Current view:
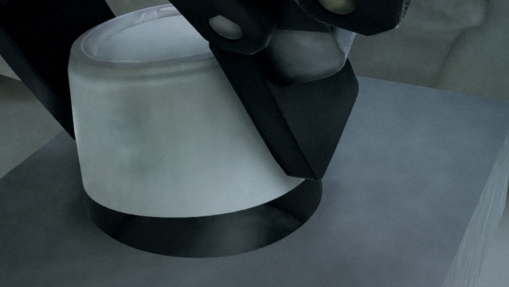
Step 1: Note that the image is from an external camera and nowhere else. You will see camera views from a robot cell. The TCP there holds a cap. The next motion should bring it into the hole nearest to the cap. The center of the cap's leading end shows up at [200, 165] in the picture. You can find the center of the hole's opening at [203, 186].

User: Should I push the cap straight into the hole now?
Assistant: Not yet. Tilt the cap's tail end 3° to the right and 7° toward the viewer, pivoting on its leading end. Shift the cap 0.7 mm toward the viewer. Then guide it straight in.
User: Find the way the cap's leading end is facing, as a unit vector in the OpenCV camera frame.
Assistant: [0.10, 0.91, 0.40]
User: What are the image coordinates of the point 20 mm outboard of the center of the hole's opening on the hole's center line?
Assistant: [198, 93]
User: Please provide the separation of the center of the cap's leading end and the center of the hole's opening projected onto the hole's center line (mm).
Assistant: 4.4
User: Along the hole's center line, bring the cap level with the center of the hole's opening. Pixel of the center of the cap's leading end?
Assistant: [201, 184]
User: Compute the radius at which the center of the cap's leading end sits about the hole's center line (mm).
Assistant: 0.8
